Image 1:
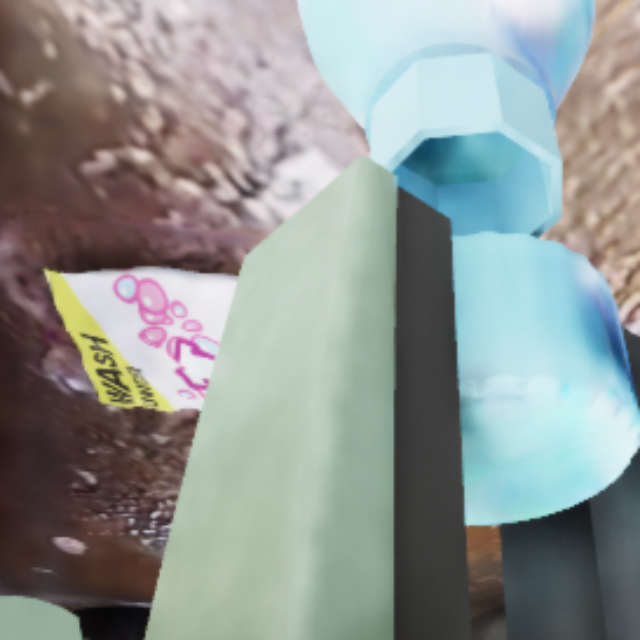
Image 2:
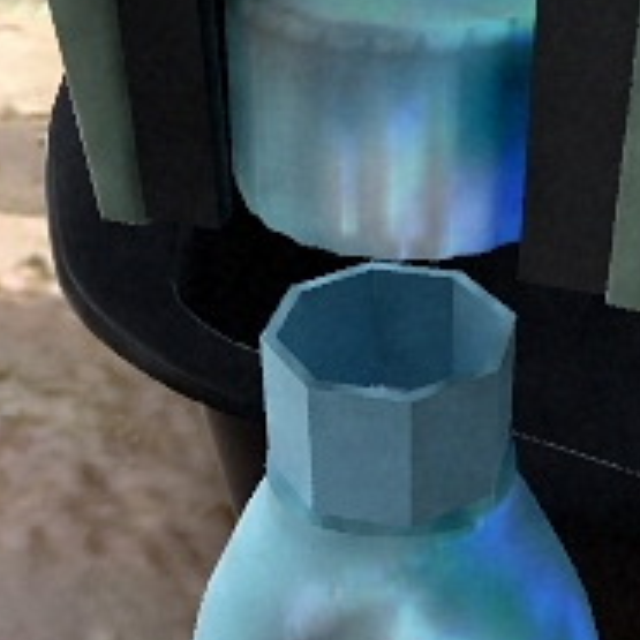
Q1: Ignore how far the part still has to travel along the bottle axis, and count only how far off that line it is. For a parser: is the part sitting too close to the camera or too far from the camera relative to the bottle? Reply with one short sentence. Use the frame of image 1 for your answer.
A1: It is too far from the camera.

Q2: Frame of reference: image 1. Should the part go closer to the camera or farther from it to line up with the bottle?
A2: Closer
